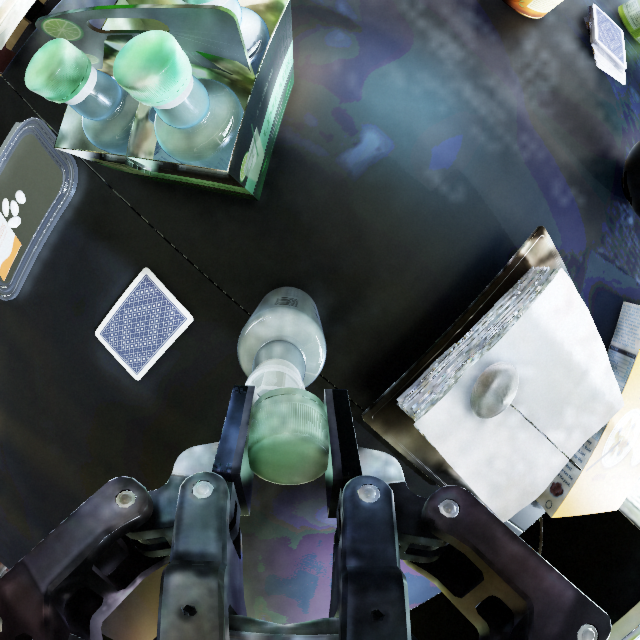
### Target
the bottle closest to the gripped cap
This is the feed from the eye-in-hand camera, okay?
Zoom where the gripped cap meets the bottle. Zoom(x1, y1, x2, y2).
zoom(200, 300, 360, 460)
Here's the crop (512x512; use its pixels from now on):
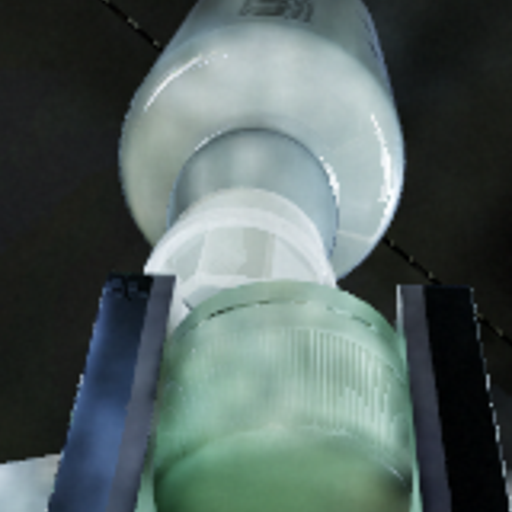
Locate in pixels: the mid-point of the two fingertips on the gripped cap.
(289, 349)
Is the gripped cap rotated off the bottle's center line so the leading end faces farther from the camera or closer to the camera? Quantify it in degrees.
14 deg closer
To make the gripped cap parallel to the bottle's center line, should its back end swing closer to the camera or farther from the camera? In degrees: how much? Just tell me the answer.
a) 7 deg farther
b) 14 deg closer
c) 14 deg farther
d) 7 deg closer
b
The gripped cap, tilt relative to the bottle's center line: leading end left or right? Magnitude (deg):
2 deg left
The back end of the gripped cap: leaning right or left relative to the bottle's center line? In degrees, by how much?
2 deg right
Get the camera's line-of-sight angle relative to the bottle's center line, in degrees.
29
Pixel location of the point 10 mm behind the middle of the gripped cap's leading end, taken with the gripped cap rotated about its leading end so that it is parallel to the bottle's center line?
(282, 421)
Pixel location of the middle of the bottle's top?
(230, 355)
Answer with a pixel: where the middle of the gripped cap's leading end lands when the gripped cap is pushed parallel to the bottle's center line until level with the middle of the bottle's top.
(286, 345)
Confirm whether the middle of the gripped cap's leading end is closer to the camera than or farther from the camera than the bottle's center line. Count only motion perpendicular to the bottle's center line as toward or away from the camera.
Closer
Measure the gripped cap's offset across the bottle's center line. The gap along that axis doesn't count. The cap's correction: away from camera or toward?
Away from the camera.
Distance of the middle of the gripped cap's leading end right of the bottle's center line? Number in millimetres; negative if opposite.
6.0
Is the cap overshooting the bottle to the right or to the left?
right
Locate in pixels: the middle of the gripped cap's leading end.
(285, 370)
